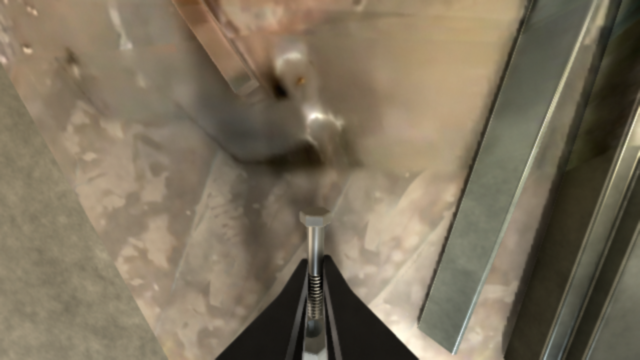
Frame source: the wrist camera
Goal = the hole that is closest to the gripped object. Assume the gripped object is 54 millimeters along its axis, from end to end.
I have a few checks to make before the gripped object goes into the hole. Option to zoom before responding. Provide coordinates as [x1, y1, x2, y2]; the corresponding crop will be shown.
[270, 230, 390, 350]
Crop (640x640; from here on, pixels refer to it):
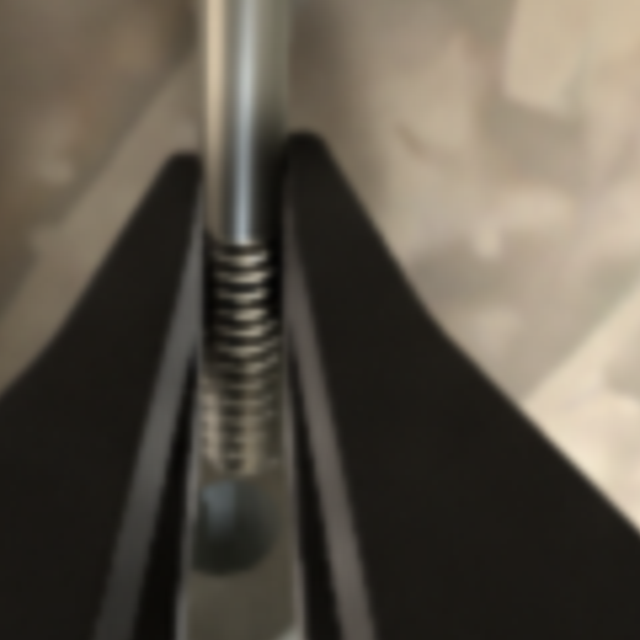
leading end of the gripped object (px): (243, 447)
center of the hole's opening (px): (225, 526)
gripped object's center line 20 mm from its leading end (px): (243, 256)
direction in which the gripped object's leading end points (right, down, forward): [0.00, 0.98, 0.19]
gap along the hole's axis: 8 mm
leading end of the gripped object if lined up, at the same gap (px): (217, 451)
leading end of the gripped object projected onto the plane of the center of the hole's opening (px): (251, 522)
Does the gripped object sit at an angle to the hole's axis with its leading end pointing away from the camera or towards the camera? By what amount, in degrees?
1° away
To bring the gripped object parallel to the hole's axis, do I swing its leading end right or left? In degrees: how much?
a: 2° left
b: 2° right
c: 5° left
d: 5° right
d
